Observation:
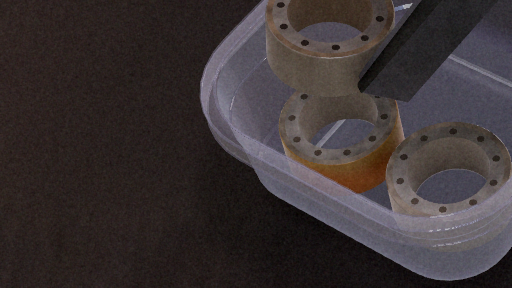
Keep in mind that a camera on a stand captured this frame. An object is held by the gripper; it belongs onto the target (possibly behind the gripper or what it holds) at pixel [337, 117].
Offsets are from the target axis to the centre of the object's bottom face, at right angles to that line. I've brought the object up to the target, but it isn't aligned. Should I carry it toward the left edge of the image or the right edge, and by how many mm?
The left edge, 3.0 mm
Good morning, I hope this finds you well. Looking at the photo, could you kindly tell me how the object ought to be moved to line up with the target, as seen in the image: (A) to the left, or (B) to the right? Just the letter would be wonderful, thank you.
A
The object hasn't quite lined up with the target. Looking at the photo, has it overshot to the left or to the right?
It has overshot to the right.
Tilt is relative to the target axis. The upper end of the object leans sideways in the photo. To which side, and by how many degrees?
Right, 10°
